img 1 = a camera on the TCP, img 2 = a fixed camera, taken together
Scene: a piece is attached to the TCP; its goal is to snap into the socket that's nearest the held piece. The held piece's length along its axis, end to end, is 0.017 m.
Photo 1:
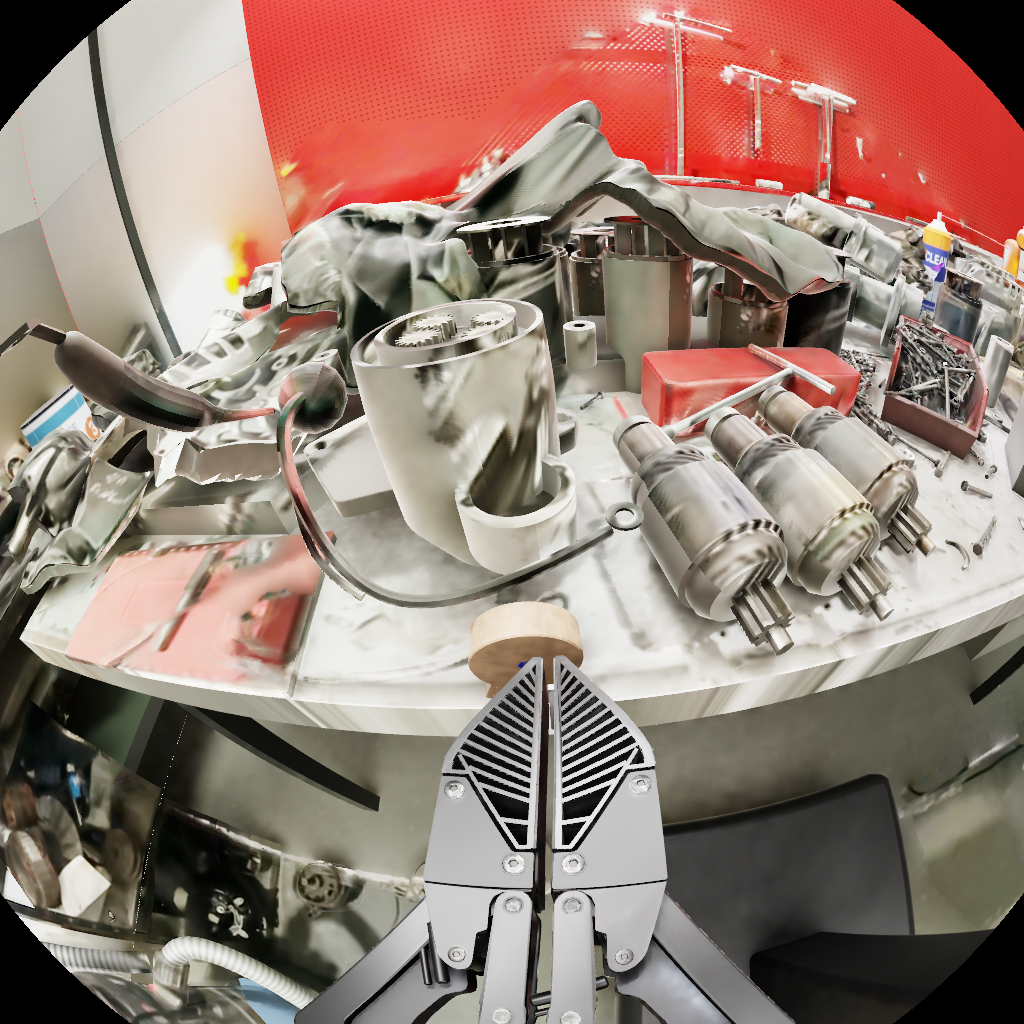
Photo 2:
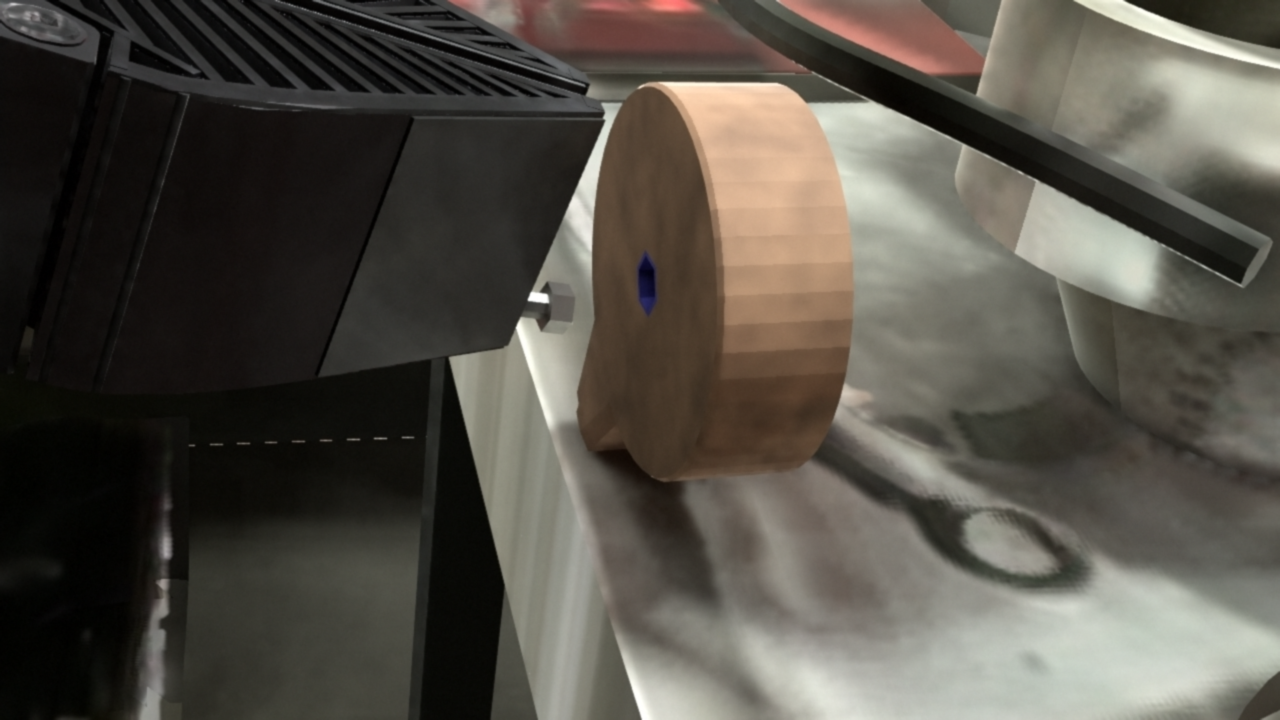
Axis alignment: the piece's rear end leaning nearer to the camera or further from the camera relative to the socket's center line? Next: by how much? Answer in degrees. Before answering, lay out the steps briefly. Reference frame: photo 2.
If it were straight, the piece would be seen about 75° from end-on
It's seen about 69° from end-on
Its rear end leans 75 - 69 = 6° nearer to the camera, so its leading end points further from the camera
Answer: nearer, 6 degrees
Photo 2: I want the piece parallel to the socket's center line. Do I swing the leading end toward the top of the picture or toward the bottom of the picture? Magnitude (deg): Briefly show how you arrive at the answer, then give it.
Leading end at (566, 309)
10 mm back along its center line: (472, 296)
If it were straight, that would be at (469, 313)
The difference has a component of 16.5 px toward the top of the picture
At about 10.08 px/mm, that's 16.5 / 10.08 = 1.6 mm
Its rear end leans asin(1.6 / 10) = 9° that way, so its leading end points toward the bottom of the picture
Answer: up, 9 degrees
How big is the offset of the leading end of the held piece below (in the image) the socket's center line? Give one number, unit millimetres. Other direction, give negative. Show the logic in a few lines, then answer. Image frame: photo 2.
Leading end at (566, 309), socket at (646, 283)
Gap along the axis ≈ 11.7 mm
Pushed straight in, it lands at (674, 304)
Its miss has a component of 22.2 px toward the bottom of the picture
Scale that way ≈ 9.38 px/mm
Offset = 22.2 / 9.38 = 2.4 mm
Answer: 2.4
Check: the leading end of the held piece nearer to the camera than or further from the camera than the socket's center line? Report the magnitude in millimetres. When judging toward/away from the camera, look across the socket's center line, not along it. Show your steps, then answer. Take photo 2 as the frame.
Photo 2: leading end at (566, 309), socket at (646, 283)
Photo 1: leading end at (551, 687), socket at (526, 665)
Let g be the gap along the axis, d the offset away from photo 2's camera, and s the offset downward in photo 2
s ≈ 2.4 mm
In photo 2 it looks 8.3 mm out along the axis: 0.95 g + 0.32 d = 8.3
In photo 1 it looks 8.6 mm across the axis (right is positive): -0.81 d + 0.59 s = 8.6
Solving: g = 11.7 mm, d = -8.9 mm
Answer: nearer, 8.9 mm
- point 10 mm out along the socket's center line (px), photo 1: (527, 689)
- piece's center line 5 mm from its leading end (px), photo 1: (552, 699)
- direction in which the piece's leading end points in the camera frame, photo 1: [-0.01, -0.52, 0.85]
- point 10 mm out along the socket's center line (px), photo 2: (558, 287)
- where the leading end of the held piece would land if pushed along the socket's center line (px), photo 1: (549, 659)
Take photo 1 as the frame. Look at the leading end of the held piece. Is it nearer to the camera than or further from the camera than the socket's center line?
nearer
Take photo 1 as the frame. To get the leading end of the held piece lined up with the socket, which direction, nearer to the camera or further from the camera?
further
